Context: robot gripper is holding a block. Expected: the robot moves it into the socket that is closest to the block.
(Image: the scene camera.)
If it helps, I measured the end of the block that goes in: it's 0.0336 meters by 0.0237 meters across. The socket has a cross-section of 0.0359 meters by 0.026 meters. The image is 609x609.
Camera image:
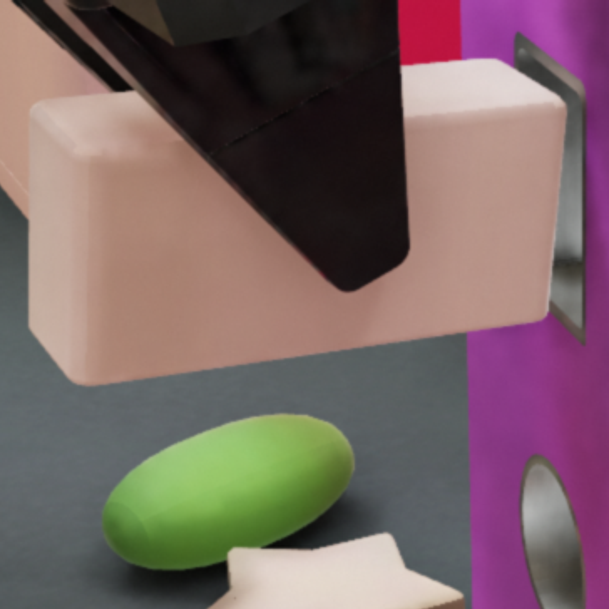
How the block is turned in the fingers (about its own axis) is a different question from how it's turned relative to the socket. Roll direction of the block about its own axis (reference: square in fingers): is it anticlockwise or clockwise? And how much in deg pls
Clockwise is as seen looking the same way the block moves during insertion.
Clockwise, 2.7°

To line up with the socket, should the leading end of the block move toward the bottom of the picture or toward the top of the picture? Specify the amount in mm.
Down, 0.5 mm

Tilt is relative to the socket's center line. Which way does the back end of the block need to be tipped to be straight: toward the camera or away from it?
The back end needs to be tipped away from the camera.

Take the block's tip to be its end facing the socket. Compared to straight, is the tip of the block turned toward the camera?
No

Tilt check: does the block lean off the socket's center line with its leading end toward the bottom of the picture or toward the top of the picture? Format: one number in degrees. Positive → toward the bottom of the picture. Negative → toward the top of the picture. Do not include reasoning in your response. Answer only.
1.3

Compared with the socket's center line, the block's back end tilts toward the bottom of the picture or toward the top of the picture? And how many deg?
Up, 1.3°

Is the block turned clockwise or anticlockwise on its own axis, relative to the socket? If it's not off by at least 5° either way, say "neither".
neither
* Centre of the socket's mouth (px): (549, 186)
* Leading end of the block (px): (527, 186)
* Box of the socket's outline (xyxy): [517, 40, 582, 335]
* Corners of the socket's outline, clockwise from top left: (517, 40), (582, 97), (582, 335), (520, 268)
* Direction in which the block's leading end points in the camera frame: [0.87, -0.13, 0.47]
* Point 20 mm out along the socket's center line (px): (416, 205)
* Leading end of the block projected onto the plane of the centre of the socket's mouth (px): (549, 183)
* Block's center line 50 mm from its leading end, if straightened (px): (185, 235)
